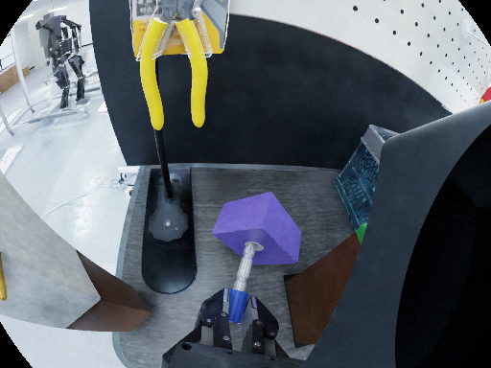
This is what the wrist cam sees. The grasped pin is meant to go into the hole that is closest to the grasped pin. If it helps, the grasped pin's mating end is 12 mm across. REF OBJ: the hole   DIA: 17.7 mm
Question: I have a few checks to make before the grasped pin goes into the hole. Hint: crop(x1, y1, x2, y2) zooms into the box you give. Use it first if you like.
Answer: crop(210, 200, 310, 300)
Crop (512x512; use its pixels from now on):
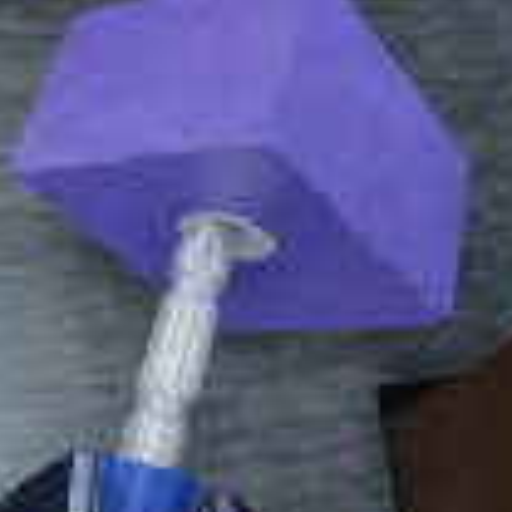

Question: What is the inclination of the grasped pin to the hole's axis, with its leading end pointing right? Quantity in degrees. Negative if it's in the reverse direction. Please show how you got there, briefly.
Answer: Leading end at [211, 226]
50 mm back along its center line: [151, 450]
If it were straight, that would be at [146, 445]
The difference has a component of 6.6 px right
At about 5.16 px/mm, that's 6.6 / 5.16 = 1.3 mm
Its tail end leans asin(1.3 / 50) = 1° that way, so its leading end points left
Final answer: -1

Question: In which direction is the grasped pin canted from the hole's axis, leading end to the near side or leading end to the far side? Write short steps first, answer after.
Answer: If it were straight, the grasped pin would be seen about 65° from end-on
It's seen about 70° from end-on
Its tail end leans 70 - 65 = 5° to the far side, so its leading end points to the near side
Final answer: near side

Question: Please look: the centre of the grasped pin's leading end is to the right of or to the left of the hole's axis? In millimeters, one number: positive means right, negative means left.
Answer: -3.8

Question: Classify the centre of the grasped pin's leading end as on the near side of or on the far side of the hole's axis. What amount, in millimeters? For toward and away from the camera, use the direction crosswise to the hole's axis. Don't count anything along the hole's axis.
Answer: Hard to tell from this view: somewhere between 14.0 mm to the near side and 3.0 mm to the near side. A closer look or another angle would help.
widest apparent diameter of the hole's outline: 81 px
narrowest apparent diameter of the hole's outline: 33 px
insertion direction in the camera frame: [0.26, -0.70, 0.66]
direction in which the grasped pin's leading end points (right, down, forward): [0.24, -0.76, 0.60]
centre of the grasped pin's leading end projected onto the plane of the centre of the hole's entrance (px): [212, 223]
